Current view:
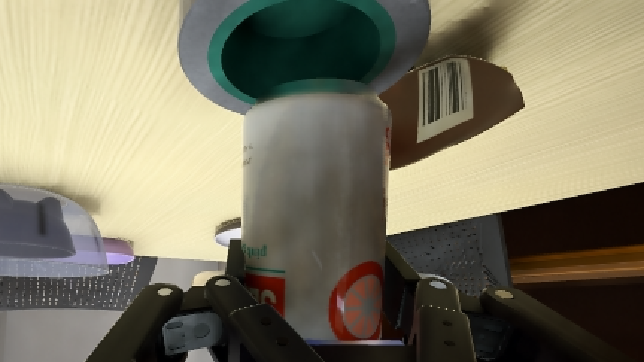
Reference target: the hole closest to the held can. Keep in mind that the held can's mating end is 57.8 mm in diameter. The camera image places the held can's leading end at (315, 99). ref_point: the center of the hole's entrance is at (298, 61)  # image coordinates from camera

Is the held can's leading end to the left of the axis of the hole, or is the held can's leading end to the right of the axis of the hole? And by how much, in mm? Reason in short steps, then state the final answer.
Leading end at (315, 99), hole at (298, 61)
Gap along the axis ≈ 13.7 mm
Pushed straight in, it lands at (314, 67)
Its miss has a component of 15.6 px to the right
Scale that way ≈ 2.57 px/mm
Offset = 15.6 / 2.57 = 6.1 mm
Final answer: 6.1 mm right
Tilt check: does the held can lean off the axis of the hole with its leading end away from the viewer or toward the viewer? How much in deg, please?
12° toward
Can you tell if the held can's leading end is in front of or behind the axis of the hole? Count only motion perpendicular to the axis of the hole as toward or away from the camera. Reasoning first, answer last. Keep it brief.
Leading end at (315, 99), hole at (298, 61)
Gap along the axis ≈ 13.7 mm
Pushed straight in, it lands at (314, 67)
Its miss has a component of 7.7 px away from the viewer
Scale that way ≈ 1.6 px/mm
Offset = 7.7 / 1.6 = 4.8 mm
Final answer: behind
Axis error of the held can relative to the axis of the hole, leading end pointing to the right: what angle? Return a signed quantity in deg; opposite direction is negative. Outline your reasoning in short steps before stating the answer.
Leading end at (315, 99)
50 mm back along its center line: (311, 226)
If it were straight, that would be at (318, 223)
The difference has a component of 6.7 px to the left
At about 2.56 px/mm, that's 6.7 / 2.56 = 2.6 mm
Its rear end leans asin(2.6 / 50) = 3° that way, so its leading end points to the right
Final answer: 3
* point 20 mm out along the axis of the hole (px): (299, 110)
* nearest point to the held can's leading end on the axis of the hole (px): (299, 94)
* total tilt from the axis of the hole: 13°
